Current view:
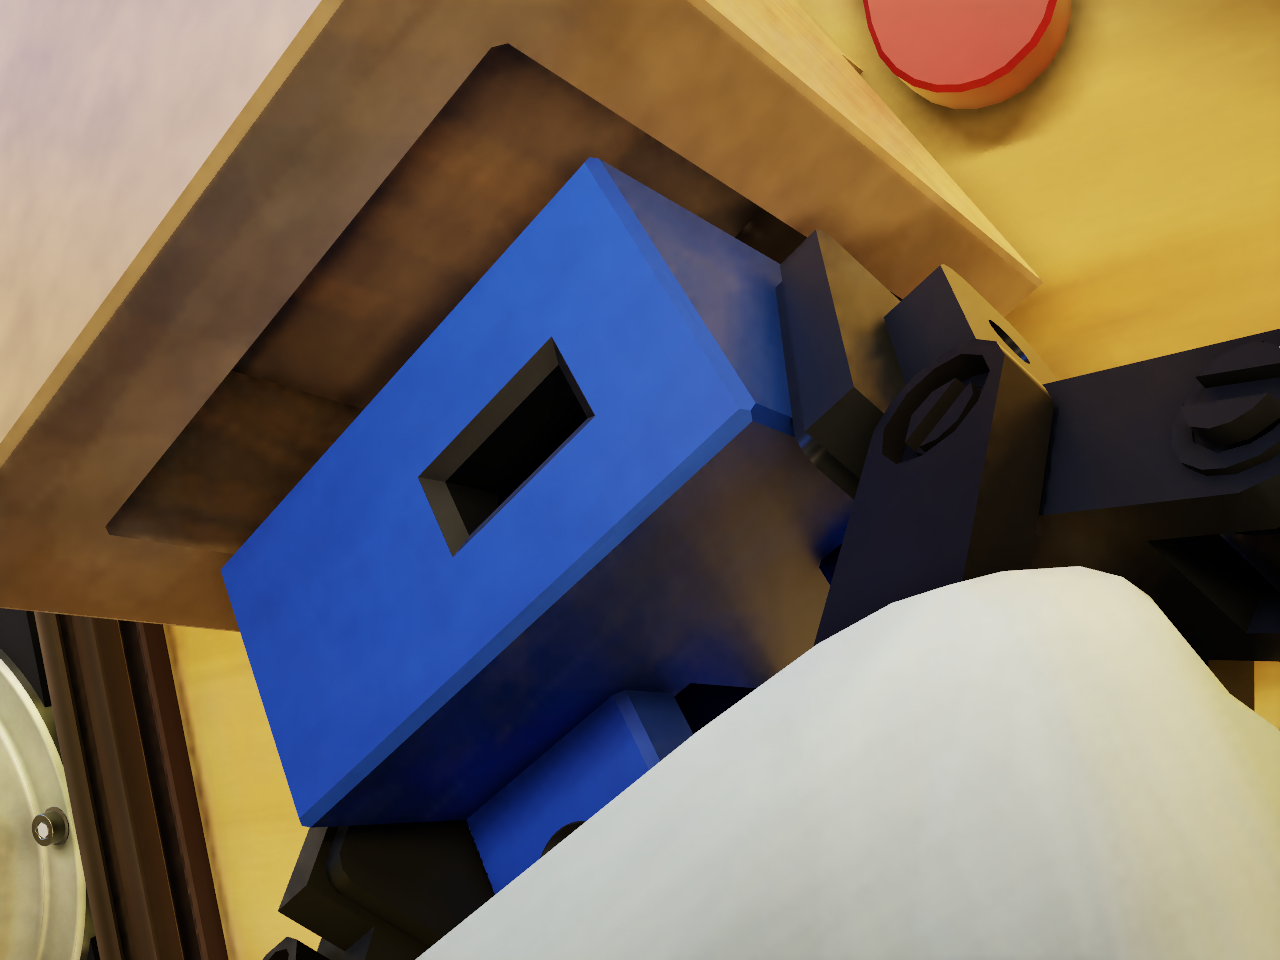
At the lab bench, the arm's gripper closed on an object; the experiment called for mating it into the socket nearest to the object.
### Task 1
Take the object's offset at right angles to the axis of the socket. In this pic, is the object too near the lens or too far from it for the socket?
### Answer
Too far
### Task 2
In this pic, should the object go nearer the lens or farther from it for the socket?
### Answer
Nearer
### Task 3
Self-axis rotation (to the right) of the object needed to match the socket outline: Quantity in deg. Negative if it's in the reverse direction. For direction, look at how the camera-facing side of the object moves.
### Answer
0
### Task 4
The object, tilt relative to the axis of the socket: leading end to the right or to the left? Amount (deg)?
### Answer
1° right
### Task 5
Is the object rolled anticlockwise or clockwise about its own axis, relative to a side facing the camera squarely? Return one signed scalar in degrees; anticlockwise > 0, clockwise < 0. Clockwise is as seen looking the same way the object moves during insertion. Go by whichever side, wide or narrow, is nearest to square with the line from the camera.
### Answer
27
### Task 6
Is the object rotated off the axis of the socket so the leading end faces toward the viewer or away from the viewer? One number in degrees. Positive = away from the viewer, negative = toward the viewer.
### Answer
-1
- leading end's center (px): (627, 453)
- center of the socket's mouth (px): (566, 410)
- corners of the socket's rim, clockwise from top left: (499, 37), (927, 315), (603, 612), (99, 533)
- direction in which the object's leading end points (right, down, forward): [-0.42, -0.76, 0.50]
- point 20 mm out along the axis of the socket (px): (637, 539)
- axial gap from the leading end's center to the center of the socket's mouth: 4.5 mm
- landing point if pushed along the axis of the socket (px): (612, 426)
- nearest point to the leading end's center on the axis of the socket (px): (582, 438)
